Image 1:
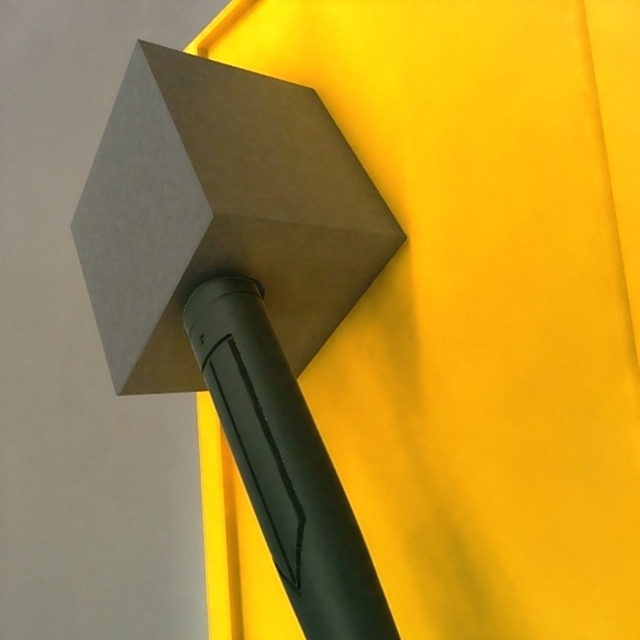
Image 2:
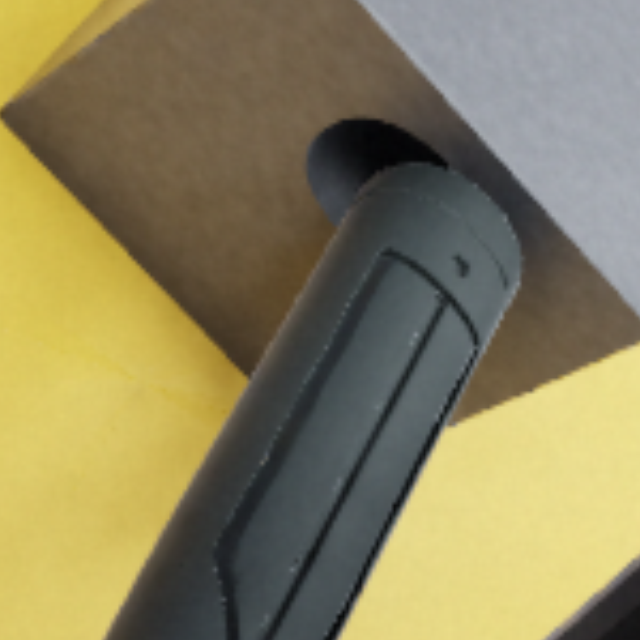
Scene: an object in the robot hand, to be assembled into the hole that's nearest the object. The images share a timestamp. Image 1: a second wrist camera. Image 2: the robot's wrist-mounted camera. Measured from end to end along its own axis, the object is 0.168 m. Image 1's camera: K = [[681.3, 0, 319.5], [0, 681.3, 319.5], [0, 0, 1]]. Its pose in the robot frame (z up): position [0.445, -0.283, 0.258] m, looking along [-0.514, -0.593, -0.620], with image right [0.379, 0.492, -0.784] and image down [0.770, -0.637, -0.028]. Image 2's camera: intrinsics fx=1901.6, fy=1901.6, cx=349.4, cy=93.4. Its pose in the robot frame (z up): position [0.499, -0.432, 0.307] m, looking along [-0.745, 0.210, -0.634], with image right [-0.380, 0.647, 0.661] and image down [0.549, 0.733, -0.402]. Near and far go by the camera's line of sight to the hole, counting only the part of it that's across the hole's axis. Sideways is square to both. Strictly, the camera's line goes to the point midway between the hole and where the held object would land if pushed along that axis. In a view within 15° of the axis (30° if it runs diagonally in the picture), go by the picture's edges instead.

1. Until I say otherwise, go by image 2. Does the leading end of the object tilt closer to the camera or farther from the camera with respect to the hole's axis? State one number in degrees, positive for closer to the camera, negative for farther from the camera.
-0.2

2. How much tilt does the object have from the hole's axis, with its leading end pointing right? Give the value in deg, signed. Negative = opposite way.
-0.5
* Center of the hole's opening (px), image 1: x=224, y=310
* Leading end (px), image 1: x=217, y=299
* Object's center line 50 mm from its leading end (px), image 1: x=304, y=517
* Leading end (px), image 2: x=447, y=224
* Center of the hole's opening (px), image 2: x=396, y=202
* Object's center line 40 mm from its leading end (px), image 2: x=290, y=505
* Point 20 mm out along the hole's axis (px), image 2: x=319, y=328
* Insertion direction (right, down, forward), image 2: [0.38, -0.55, 0.74]
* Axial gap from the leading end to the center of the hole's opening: 1 mm
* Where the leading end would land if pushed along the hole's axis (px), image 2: x=449, y=219
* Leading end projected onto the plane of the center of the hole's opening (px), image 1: x=216, y=296
